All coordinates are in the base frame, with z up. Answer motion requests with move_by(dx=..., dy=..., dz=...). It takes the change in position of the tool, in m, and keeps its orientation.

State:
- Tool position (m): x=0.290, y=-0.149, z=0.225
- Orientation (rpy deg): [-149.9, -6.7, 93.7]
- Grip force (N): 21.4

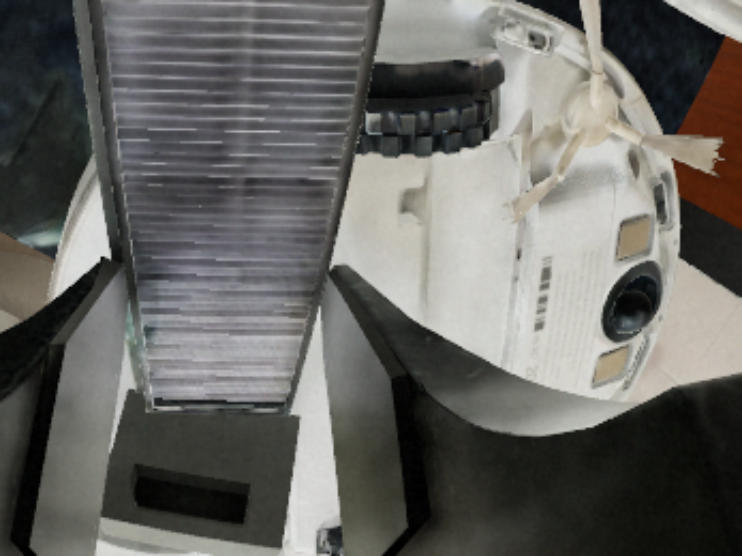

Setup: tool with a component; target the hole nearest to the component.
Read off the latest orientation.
[-149.9, -6.7, 93.7]
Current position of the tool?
x=0.290, y=-0.149, z=0.225
